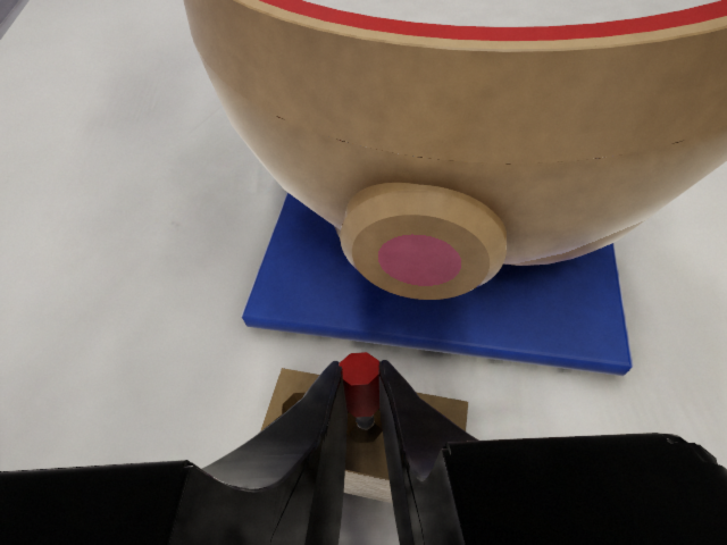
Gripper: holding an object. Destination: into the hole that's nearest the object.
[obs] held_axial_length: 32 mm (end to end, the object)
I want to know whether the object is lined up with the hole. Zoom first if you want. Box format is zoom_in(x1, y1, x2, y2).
zoom_in(310, 340, 450, 480)
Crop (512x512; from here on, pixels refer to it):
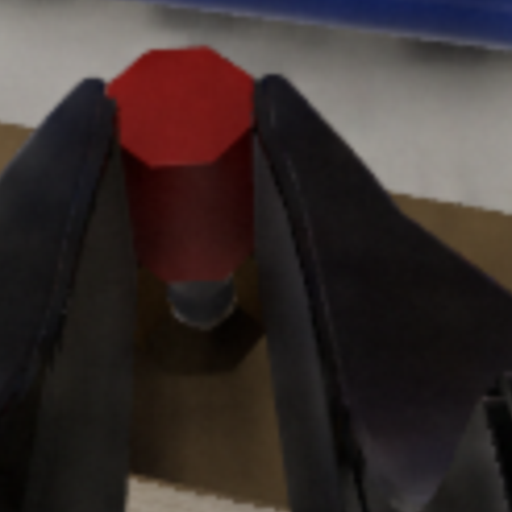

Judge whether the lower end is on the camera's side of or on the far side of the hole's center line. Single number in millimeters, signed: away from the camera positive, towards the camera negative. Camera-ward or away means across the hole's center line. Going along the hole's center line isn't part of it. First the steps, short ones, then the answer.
Lower end at x=205, y=318, hole at x=198, y=303
Gap along the axis ≈ 0.8 mm
Pushed straight in, it lands at x=205, y=321
Its miss has a component of 19.1 px towards the camera
Scale that way ≈ 10.68 px/mm
Offset = 19.1 / 10.68 = 1.8 mm
Final answer: -1.8

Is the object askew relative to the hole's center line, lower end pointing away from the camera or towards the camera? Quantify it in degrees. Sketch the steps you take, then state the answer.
If it were straight, the object would be seen about 18° from end-on
It's seen about 32° from end-on
Its rear end leans 32 - 18 = 14° away from the camera, so its lower end points towards the camera
Final answer: 14° towards
